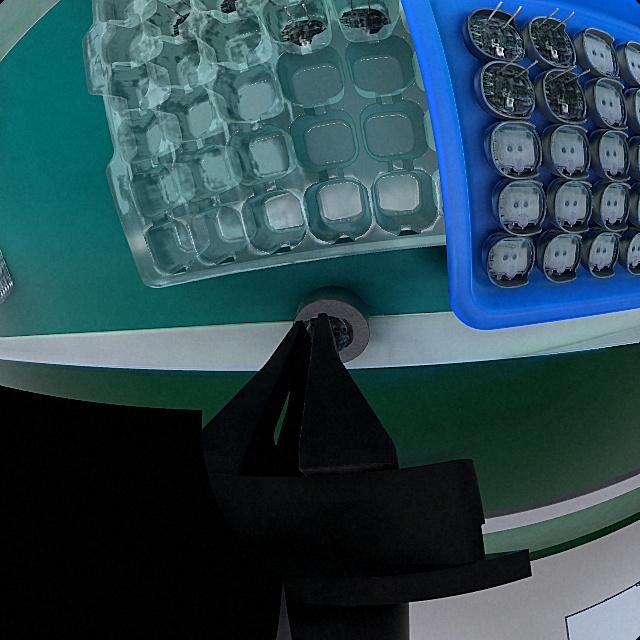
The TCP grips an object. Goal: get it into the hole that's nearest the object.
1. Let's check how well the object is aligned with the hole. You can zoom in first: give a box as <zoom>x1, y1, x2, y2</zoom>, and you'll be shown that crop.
<zoom>240, 220, 390, 370</zoom>
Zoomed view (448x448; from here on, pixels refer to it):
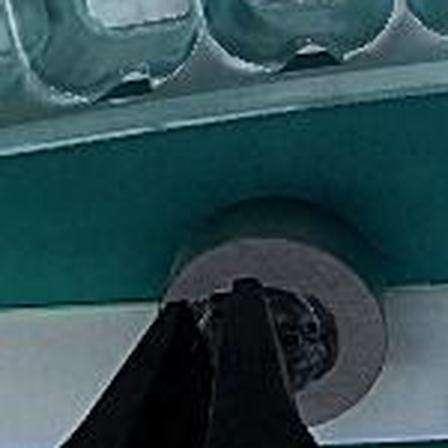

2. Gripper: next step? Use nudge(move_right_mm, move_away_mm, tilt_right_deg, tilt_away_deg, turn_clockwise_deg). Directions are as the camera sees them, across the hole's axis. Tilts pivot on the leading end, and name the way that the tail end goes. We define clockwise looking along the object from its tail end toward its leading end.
nudge(3.8, 15.1, 0, 7, 0)

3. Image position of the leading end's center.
[247, 345]

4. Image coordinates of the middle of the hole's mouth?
[270, 341]

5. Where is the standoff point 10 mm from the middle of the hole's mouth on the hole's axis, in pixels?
[265, 370]

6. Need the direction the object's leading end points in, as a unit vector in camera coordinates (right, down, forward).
[0.10, -0.40, 0.91]

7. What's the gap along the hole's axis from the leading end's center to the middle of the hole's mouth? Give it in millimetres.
24.9 mm

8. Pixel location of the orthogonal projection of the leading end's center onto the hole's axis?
[256, 420]

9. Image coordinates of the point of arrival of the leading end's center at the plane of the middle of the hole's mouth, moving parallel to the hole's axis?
[263, 271]

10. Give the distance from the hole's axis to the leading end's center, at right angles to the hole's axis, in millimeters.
15.5 mm
